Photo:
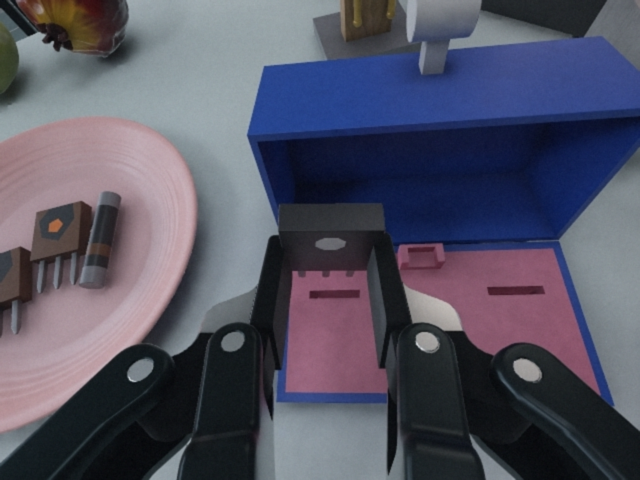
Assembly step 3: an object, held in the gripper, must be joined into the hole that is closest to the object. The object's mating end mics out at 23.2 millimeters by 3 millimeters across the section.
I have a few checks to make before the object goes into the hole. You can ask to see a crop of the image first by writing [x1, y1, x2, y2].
[270, 190, 390, 310]
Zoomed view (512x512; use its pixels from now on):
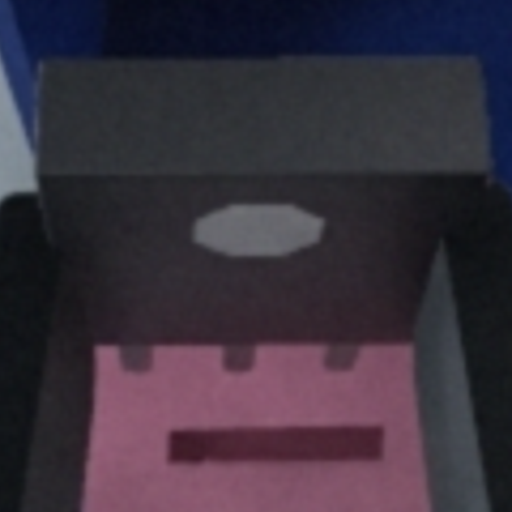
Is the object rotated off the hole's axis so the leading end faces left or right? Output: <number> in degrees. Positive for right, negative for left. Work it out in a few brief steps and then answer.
Leading end at [236, 368]
50 mm back along its center line: [259, 142]
If it were straight, that would be at [174, 135]
The difference has a component of 81.4 px right
At about 14.46 px/mm, that's 81.4 / 14.46 = 5.6 mm
Its top leans asin(5.6 / 50) = 6° that way, so its leading end points left
=> -6
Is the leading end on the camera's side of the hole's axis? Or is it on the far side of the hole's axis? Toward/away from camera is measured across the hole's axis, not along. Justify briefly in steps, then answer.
Leading end at [236, 368], hole at [275, 444]
Gap along the axis ≈ 20.5 mm
Pushed straight in, it lands at [251, 425]
Its miss has a component of 23.7 px away from the camera
Scale that way ≈ 8.46 px/mm
Offset = 23.7 / 8.46 = 2.8 mm
=> far side
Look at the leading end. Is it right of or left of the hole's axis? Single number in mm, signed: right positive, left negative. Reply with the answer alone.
-2.1
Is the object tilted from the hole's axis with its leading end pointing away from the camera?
yes
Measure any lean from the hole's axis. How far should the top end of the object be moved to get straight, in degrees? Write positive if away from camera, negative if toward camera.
+2°
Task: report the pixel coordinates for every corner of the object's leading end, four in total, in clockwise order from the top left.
[130, 360], [342, 358], [343, 376], [129, 377]
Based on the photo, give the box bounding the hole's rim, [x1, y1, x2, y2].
[166, 424, 385, 464]
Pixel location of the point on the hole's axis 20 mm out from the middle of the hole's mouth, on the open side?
[263, 390]
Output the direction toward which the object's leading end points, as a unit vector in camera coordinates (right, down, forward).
[-0.02, 0.41, 0.91]
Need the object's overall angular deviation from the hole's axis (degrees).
7°
